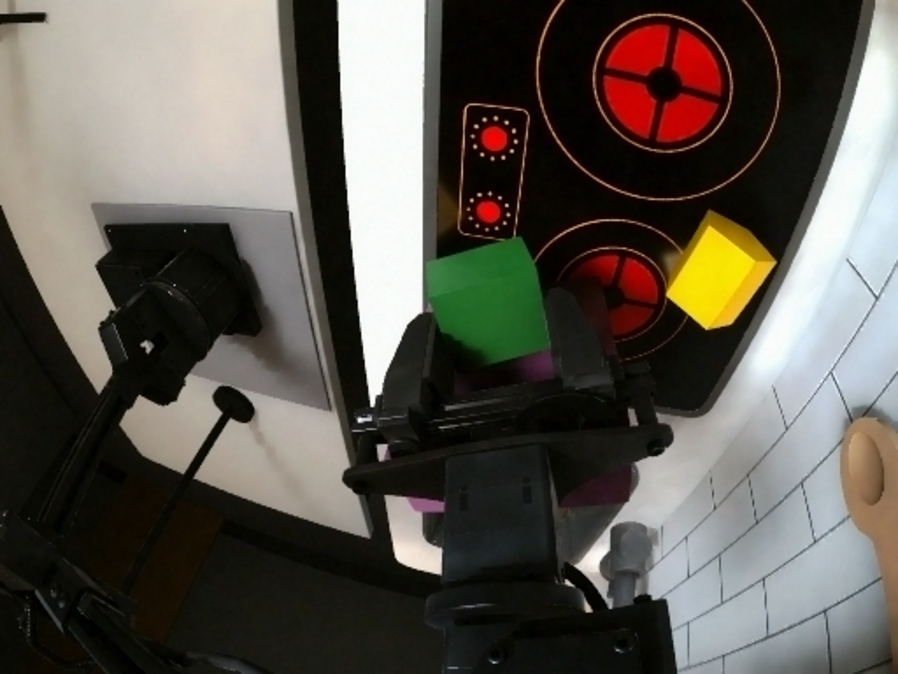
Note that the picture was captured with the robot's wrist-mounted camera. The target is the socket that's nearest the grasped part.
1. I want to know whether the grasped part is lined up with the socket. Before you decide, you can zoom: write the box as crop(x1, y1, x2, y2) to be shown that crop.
crop(380, 240, 670, 530)
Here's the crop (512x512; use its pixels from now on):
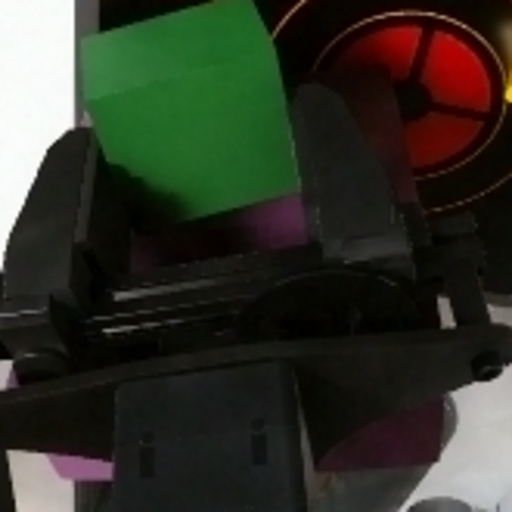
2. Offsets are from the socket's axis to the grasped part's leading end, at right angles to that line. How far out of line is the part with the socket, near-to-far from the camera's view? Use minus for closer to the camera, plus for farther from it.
+18.7 mm
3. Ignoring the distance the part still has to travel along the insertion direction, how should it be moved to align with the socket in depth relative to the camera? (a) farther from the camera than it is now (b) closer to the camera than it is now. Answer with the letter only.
b
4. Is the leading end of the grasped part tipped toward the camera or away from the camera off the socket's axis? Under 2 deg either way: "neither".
neither
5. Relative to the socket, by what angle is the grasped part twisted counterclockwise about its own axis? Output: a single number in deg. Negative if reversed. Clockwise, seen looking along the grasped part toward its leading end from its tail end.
12
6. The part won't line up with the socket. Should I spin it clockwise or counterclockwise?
Spin it 12° clockwise.
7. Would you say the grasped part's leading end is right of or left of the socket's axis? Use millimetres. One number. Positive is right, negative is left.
13.9
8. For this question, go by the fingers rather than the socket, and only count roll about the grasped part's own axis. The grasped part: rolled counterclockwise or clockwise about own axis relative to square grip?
Counterclockwise
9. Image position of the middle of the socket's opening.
x=174, y=280
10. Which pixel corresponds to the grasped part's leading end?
x=209, y=176
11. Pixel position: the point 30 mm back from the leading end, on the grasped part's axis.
x=179, y=69
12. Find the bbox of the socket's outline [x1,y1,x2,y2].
[72, 223, 270, 338]
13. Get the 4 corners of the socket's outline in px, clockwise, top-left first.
x=94, y=240, x=270, y=223, x=269, y=326, x=72, y=338
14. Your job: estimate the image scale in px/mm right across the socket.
4.5
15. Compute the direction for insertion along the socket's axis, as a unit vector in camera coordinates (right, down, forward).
[0.26, 0.76, 0.60]
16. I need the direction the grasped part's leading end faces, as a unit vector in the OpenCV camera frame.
[0.28, 0.75, 0.60]
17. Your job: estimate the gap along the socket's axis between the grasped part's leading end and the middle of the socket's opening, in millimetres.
10.8 mm
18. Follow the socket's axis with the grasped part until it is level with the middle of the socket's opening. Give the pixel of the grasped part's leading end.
x=218, y=210
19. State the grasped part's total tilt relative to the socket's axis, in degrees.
1 deg
